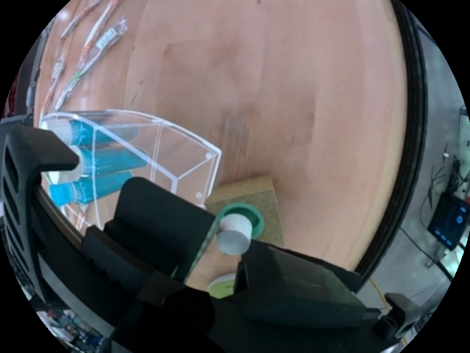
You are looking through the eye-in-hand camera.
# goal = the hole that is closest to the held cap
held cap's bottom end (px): (235, 227)
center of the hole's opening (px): (240, 224)
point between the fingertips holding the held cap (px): (232, 235)
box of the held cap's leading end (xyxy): [220, 213, 251, 239]
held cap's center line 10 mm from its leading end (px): (234, 235)
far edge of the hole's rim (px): (236, 239)
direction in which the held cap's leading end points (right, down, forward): [0.12, -0.31, 0.94]
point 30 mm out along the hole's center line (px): (234, 251)
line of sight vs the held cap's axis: 36°
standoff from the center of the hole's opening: 2.3 mm
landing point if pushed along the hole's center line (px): (236, 225)
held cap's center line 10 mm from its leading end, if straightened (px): (233, 235)
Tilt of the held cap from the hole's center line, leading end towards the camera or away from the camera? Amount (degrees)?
1° towards
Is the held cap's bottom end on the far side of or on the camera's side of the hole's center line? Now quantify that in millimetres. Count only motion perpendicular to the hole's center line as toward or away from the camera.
1.8 mm to the far side
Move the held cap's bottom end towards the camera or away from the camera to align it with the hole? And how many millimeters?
1.8 mm towards
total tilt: 2°
